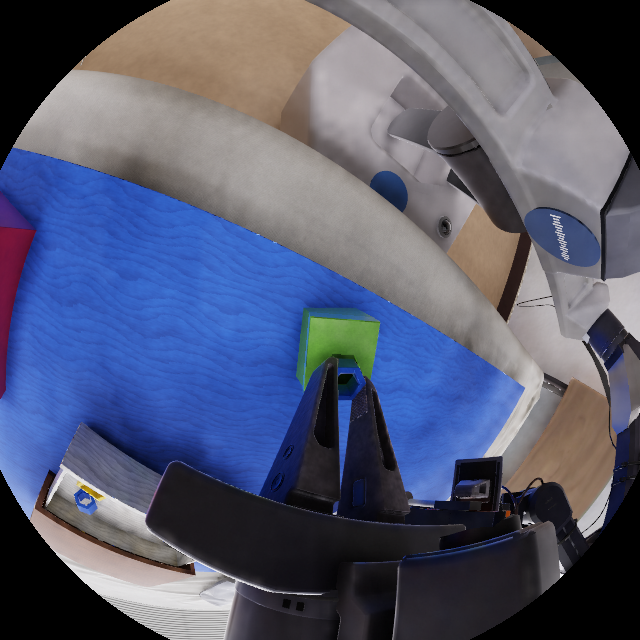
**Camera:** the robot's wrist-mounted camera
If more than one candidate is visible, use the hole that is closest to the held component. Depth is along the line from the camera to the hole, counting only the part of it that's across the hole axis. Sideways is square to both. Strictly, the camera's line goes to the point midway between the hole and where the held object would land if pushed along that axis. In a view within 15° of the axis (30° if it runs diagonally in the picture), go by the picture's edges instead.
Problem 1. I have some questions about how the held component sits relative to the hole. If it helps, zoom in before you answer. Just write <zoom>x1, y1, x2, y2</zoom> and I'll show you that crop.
<zoom>270, 320, 370, 420</zoom>
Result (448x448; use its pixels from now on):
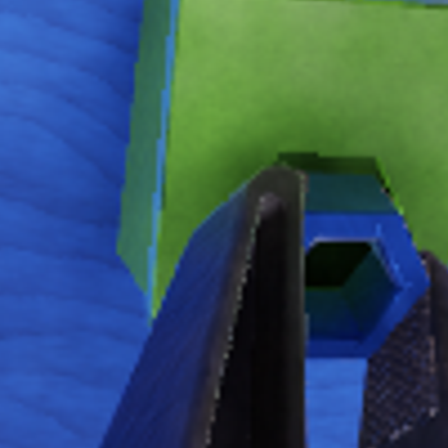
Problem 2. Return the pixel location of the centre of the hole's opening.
(319, 235)
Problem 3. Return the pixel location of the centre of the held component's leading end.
(317, 244)
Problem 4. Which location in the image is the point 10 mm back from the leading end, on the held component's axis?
(337, 282)
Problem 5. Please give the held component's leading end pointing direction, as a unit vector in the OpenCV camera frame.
[-0.15, -0.24, 0.96]
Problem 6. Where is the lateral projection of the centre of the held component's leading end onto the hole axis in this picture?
(322, 242)
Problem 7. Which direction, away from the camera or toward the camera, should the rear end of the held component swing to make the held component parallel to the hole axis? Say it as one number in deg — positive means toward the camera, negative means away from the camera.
3
